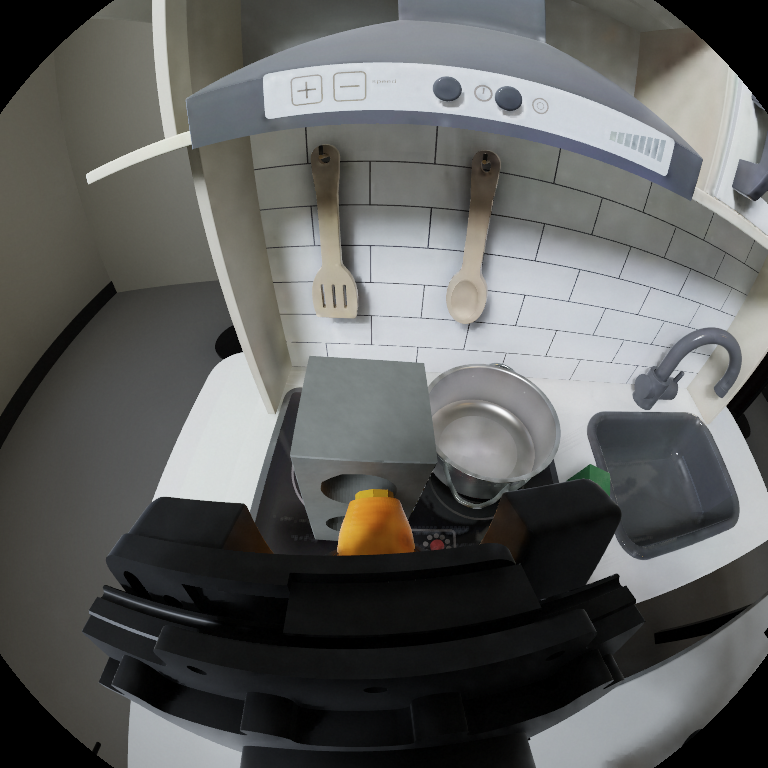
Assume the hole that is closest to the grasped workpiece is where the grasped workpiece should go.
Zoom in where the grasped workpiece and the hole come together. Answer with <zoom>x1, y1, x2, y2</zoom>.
<zoom>250, 430, 460, 640</zoom>
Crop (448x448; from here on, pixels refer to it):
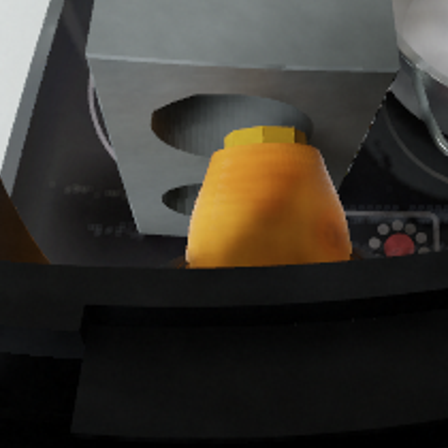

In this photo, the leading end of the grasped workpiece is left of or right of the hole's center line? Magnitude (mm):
Right, 7.9 mm

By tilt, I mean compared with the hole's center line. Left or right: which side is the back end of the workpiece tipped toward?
Right

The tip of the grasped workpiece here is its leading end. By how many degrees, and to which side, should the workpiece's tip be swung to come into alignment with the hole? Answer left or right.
2 degrees, right

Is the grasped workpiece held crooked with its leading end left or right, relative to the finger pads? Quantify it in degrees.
Right, 1 deg

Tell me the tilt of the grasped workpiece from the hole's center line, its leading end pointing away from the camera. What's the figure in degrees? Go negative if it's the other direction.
-8

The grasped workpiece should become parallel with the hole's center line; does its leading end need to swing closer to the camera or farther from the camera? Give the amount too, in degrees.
Farther, 8 deg

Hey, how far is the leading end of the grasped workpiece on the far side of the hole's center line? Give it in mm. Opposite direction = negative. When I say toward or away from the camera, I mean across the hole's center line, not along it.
-0.7

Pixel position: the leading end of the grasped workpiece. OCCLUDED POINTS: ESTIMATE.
(265, 135)

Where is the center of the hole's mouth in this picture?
(231, 129)

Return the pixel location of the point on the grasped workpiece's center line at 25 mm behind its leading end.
(268, 241)

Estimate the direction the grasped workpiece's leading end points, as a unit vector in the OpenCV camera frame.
[-0.04, -0.83, 0.56]

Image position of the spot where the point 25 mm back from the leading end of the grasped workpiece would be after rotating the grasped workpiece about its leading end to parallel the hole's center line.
(265, 238)

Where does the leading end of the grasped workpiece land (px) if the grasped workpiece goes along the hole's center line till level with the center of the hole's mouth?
(265, 129)
